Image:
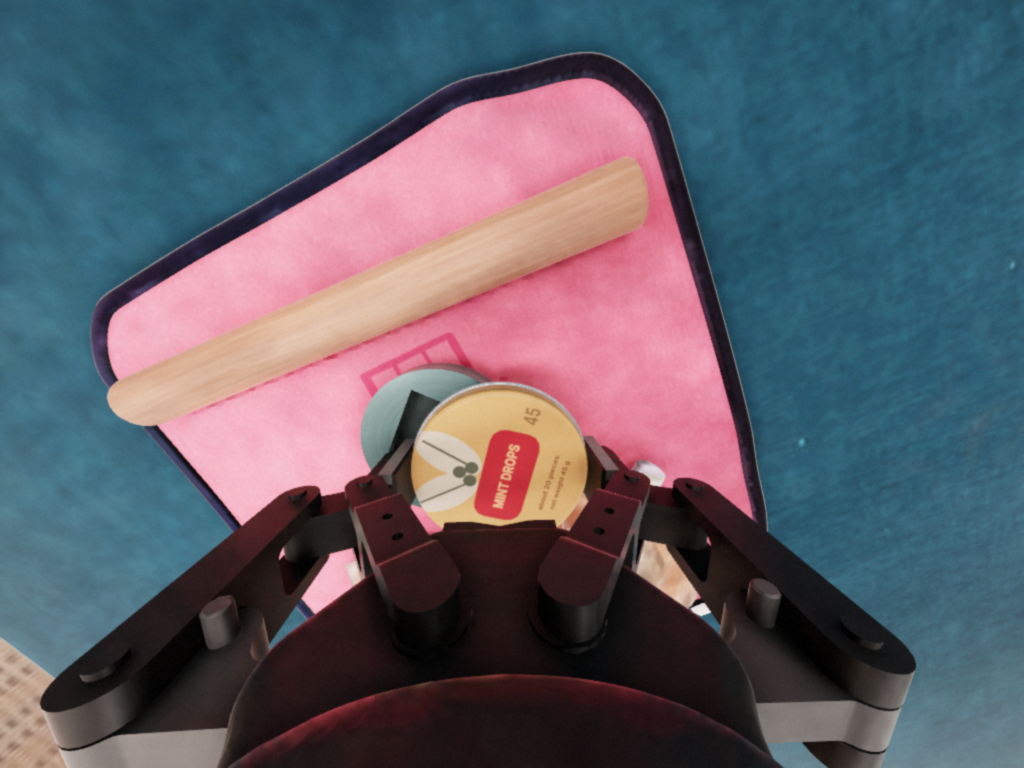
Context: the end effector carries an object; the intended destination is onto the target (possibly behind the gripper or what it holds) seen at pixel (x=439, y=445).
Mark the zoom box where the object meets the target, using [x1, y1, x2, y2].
[260, 210, 700, 650]
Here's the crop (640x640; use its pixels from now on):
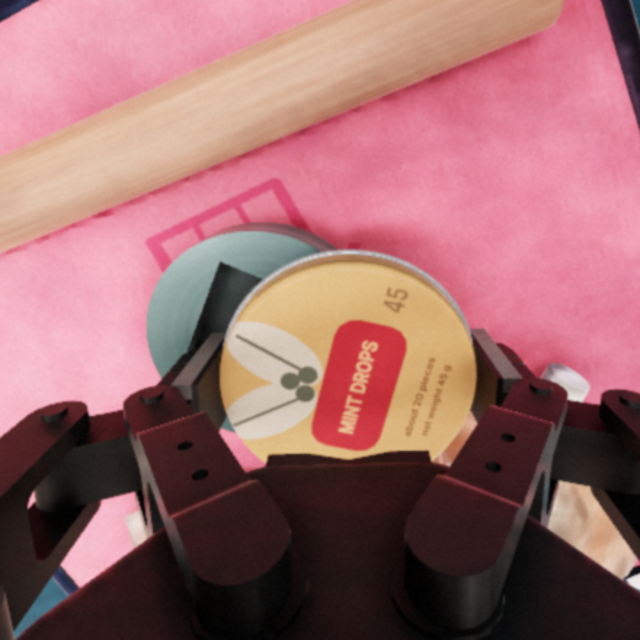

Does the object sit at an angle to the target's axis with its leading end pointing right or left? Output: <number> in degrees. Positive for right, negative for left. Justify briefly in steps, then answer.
Leading end at (349,370)
10 mm back along its center line: (349,388)
If it were straight, that would be at (347,389)
The difference has a component of 1.6 px right
At about 3.45 px/mm, that's 1.6 / 3.45 = 0.5 mm
Its rear end leans asin(0.5 / 10) = 3° that way, so its leading end points left
Answer: -3

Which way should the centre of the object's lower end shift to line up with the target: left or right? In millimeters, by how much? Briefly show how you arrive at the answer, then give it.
Leading end at (349,370), target at (260,342)
Gap along the axis ≈ 7.0 mm
Pushed straight on, it lands at (350,358)
Its miss has a component of 91.1 px right
Scale that way ≈ 3.1 px/mm
Offset = 91.1 / 3.1 = 29.4 mm
Answer: Left, 29.4 mm

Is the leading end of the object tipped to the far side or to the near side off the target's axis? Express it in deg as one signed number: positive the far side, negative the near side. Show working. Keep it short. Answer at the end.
Leading end at (349,370)
10 mm back along its center line: (349,388)
If it were straight, that would be at (347,389)
The difference has a component of 1.1 px to the near side
At about 3.03 px/mm, that's 1.1 / 3.03 = 0.4 mm
Its rear end leans asin(0.4 / 10) = 2° that way, so its leading end points to the far side
Answer: 2
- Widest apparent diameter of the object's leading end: 252 px
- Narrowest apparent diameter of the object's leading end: 224 px
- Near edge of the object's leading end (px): (387,254)
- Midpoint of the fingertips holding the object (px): (349,354)
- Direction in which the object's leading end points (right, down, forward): [-0.04, -0.27, 0.96]
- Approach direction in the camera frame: [0.02, -0.29, 0.96]
